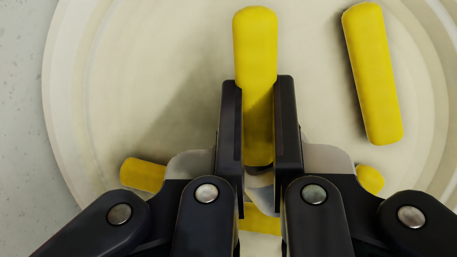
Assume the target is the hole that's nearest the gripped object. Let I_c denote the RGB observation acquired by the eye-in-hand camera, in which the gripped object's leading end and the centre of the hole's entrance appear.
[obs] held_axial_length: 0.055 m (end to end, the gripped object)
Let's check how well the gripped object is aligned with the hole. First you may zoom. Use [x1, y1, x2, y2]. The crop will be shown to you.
[120, 0, 320, 200]
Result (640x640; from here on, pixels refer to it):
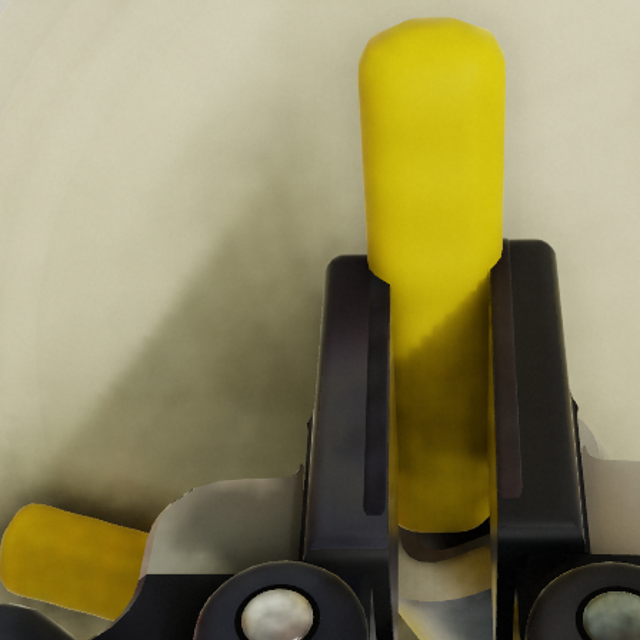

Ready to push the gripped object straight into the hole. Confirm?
Not yet. Tilt the gripped object's rear end 25° to the left and 11° away from the viewer, pivoting on its leading end. Shift the gripped object 5 mm to the right and 1 mm away from the viewer. Then push it straight in.
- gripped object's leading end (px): [439, 516]
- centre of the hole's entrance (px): [477, 497]
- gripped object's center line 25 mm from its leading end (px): [435, 327]
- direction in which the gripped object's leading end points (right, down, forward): [0.06, 0.80, 0.60]
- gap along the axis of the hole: 2 mm
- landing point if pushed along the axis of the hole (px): [446, 527]
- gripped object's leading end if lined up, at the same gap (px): [470, 487]
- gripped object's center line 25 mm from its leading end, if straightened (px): [321, 351]
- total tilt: 27°
